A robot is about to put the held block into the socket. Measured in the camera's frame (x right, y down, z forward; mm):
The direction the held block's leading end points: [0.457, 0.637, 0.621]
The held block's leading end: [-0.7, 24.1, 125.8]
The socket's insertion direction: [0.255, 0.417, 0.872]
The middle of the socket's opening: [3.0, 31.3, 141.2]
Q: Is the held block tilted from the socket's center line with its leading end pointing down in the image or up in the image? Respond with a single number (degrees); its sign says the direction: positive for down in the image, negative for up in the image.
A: 18

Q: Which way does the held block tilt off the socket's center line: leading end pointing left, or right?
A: Right

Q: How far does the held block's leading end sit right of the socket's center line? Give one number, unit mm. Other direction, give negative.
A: 1
